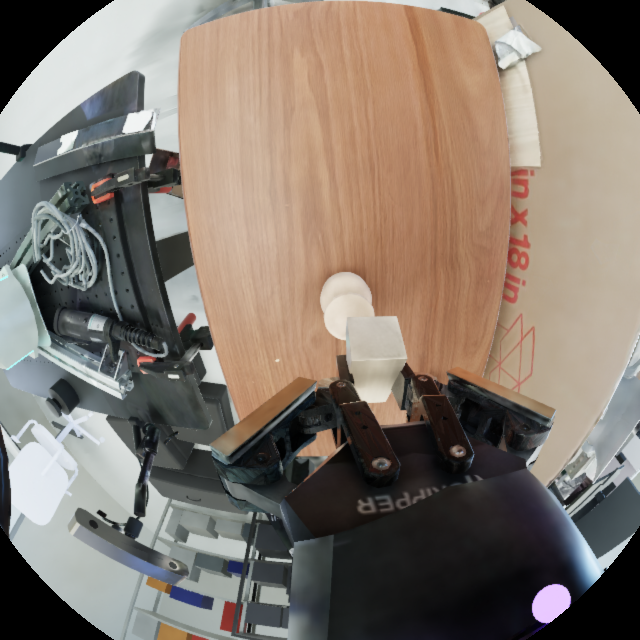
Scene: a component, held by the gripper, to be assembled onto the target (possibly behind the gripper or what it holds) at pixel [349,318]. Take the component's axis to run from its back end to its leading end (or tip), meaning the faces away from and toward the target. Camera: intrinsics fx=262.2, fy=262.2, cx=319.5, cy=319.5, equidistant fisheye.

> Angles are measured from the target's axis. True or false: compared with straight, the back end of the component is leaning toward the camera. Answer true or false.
false
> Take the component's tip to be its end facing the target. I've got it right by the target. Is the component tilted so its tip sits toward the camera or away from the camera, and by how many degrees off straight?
Tip toward the camera, 26°
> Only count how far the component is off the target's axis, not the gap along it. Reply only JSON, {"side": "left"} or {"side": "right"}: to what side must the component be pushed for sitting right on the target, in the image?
{"side": "left"}
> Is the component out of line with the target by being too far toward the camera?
No
